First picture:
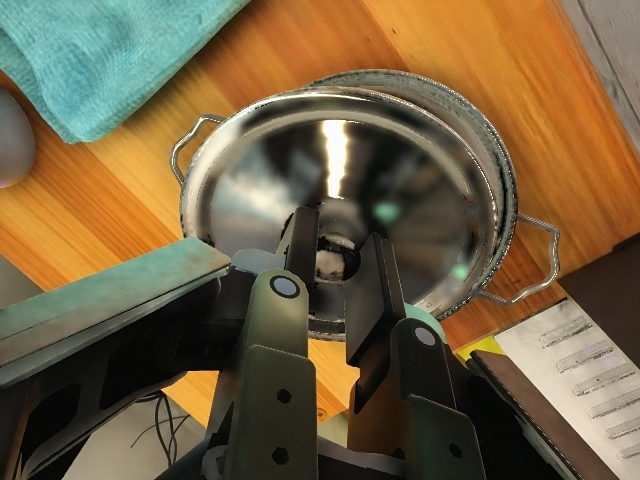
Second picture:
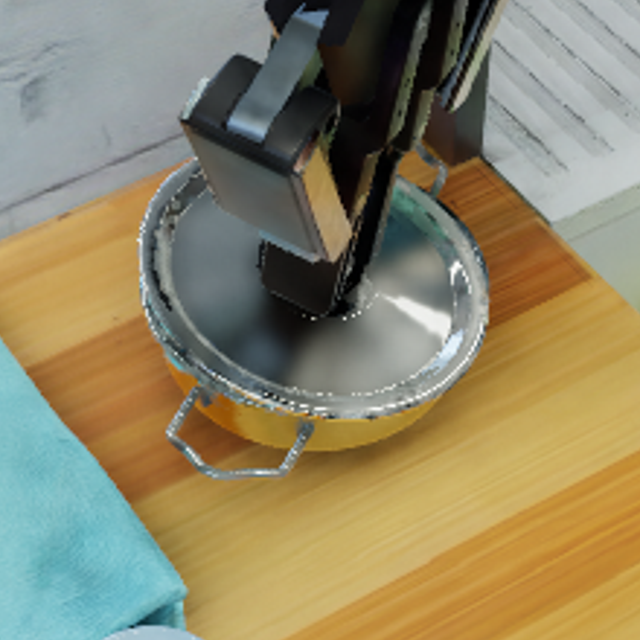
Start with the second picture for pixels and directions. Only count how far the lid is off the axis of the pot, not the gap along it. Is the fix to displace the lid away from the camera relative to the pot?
Yes

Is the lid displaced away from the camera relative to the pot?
No

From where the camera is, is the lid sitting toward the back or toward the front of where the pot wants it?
front

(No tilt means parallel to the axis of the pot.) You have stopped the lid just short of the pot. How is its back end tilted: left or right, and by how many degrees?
Right, 13°

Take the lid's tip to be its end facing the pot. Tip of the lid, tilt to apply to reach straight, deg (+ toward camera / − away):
2°

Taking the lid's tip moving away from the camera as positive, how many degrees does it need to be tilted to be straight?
-2°

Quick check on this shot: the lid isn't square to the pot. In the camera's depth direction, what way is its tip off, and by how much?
Away from the camera, 2°
